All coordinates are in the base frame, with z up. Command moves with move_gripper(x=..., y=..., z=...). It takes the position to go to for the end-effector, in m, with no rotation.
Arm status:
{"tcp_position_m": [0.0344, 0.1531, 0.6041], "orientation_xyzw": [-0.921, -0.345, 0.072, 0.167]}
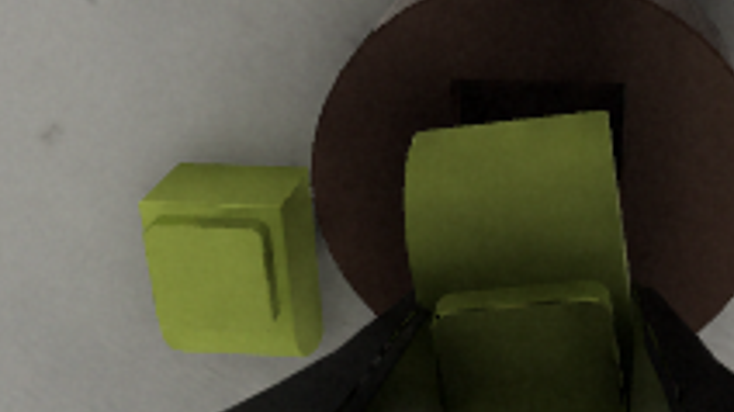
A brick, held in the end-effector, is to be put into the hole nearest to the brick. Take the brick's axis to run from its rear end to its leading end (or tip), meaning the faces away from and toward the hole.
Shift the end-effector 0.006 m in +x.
move_gripper(x=0.0404, y=0.1531, z=0.6041)
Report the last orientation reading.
[-0.921, -0.345, 0.072, 0.167]
